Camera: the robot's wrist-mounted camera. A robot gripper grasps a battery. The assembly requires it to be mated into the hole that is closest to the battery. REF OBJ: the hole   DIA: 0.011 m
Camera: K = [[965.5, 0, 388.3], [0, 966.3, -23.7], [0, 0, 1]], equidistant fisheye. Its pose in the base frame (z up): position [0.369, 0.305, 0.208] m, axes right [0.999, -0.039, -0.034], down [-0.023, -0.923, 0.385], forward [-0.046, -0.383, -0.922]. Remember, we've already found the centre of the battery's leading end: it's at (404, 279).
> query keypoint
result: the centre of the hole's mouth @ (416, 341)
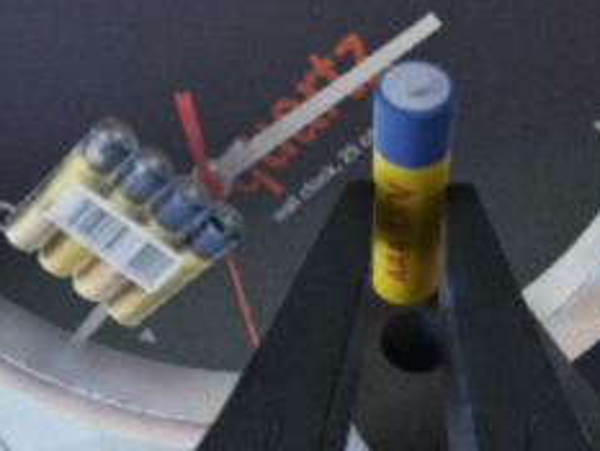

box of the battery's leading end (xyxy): [372, 253, 437, 306]
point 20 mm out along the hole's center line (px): (431, 278)
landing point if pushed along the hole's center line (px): (403, 288)
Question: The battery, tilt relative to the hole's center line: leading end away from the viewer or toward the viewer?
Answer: toward
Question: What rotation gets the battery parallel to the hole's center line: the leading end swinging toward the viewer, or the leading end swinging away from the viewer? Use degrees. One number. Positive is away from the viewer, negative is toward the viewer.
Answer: 3
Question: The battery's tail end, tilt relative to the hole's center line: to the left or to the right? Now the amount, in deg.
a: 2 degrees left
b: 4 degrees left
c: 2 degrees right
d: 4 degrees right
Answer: b
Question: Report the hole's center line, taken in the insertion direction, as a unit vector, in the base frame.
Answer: [-0.13, -0.93, -0.33]
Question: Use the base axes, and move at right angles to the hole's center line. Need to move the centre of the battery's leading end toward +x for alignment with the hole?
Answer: yes
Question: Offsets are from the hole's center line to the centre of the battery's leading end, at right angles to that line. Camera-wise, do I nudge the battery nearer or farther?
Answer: nearer
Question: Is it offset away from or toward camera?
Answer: Away
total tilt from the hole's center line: 6 degrees
